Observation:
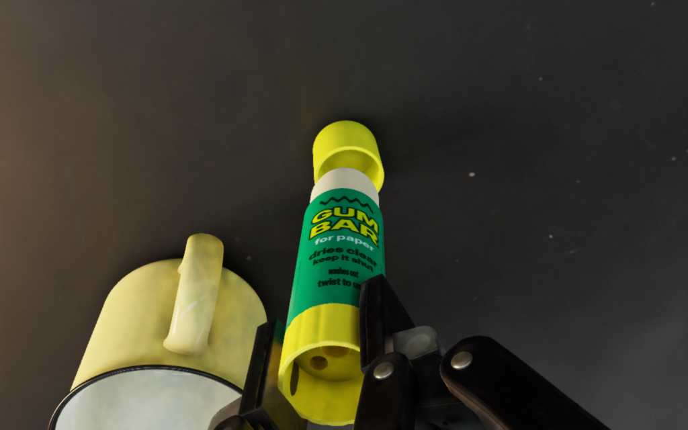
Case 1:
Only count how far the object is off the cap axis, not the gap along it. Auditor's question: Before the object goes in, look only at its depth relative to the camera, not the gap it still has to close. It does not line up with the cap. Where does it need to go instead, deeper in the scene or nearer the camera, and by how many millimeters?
Deeper in the scene, 6.1 mm
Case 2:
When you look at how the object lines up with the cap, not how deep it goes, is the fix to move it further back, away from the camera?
Yes
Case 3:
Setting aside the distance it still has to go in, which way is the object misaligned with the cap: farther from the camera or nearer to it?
Nearer
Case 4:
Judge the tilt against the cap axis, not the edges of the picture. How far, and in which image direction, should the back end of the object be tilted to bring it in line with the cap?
5° to the right
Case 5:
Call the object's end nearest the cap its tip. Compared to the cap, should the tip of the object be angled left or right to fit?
Left.
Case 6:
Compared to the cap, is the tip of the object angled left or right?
Right.
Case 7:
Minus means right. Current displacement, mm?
2.7 mm
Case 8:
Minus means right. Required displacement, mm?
-2.7 mm
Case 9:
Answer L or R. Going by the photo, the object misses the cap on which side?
L
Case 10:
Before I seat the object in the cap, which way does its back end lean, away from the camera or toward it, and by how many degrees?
Toward the camera, by 4 degrees.
